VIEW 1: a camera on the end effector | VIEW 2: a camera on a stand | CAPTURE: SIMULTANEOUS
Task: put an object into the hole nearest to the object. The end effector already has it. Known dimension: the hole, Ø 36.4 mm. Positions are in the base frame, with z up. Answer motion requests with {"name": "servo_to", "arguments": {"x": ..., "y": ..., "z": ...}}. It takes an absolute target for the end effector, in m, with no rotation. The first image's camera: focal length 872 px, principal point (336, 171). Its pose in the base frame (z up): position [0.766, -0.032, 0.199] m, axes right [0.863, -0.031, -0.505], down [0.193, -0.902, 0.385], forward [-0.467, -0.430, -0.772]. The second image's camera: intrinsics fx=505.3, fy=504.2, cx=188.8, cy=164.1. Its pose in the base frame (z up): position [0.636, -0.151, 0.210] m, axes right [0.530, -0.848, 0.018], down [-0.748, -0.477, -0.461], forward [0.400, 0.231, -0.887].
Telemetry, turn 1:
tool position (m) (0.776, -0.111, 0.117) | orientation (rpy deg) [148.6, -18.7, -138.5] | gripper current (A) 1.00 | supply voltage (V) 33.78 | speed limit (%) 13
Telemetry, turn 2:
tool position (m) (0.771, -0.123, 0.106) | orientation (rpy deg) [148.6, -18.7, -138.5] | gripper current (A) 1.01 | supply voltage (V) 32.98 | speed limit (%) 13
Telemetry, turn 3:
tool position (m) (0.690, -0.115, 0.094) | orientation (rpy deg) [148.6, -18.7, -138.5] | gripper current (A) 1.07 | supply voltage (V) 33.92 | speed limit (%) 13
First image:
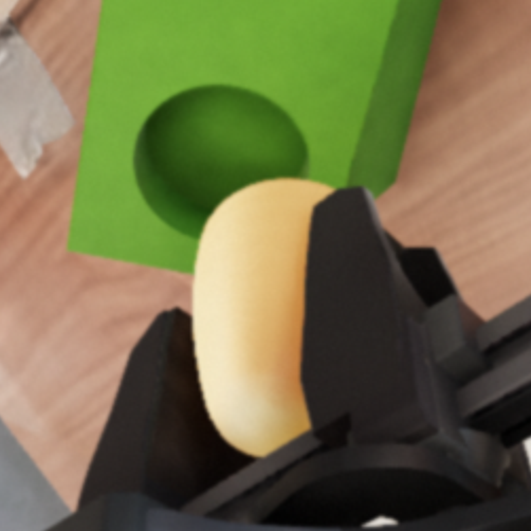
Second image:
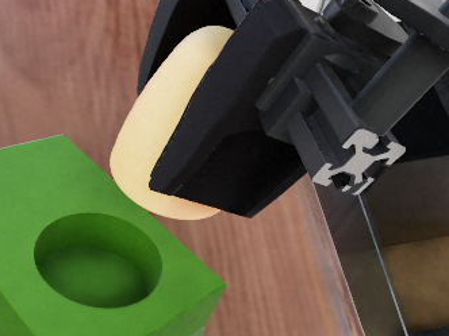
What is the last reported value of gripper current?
1.07 A
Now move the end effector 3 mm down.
{"name": "servo_to", "arguments": {"x": 0.690, "y": -0.115, "z": 0.091}}
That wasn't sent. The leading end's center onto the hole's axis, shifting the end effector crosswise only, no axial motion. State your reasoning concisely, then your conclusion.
Now at (0.690, -0.115, 0.094)
Move by (-0.012, 0.007, 0.008)
x: 0.690 - 0.012 = 0.678
y: -0.115 + 0.007 = -0.108
z: 0.094 + 0.008 = 0.102
Answer: {"name": "servo_to", "arguments": {"x": 0.678, "y": -0.108, "z": 0.102}}
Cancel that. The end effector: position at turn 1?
(0.776, -0.111, 0.117)
